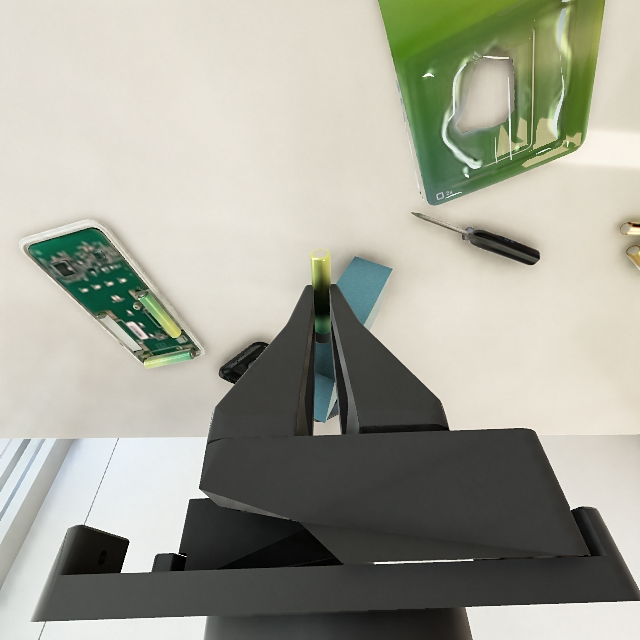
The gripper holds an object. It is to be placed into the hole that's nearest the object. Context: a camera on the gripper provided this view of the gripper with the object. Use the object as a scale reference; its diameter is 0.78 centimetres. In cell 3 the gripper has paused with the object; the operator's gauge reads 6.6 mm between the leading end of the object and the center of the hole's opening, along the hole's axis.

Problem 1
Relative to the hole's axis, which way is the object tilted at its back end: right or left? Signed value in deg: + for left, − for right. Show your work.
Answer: Leading end at (322, 329)
30 mm back along its center line: (321, 277)
If it were straight, that would be at (331, 278)
The difference has a component of 10.3 px left
At about 2.5 px/mm, that's 10.3 / 2.5 = 4.1 mm
Its back end leans asin(4.1 / 30) = 8° that way, so its leading end points right
Answer: 8
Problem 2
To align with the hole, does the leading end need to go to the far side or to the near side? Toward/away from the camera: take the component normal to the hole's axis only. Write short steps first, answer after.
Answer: Leading end at (322, 329), hole at (321, 335)
Gap along the axis ≈ 6.6 mm
Pushed straight in, it lands at (321, 339)
Its miss has a component of 3.5 px to the near side
Scale that way ≈ 1.54 px/mm
Offset = 3.5 / 1.54 = 2.3 mm
Answer: Far side
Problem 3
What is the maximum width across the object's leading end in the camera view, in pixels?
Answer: 17 px
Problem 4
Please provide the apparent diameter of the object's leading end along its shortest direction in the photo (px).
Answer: 12 px
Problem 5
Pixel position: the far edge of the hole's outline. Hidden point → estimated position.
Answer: (322, 328)
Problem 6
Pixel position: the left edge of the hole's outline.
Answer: (311, 334)
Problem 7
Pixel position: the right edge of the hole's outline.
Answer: (331, 337)
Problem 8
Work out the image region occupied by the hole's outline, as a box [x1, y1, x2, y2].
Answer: [311, 328, 331, 343]
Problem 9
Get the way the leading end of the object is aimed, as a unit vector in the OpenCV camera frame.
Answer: [0.03, 0.72, 0.70]
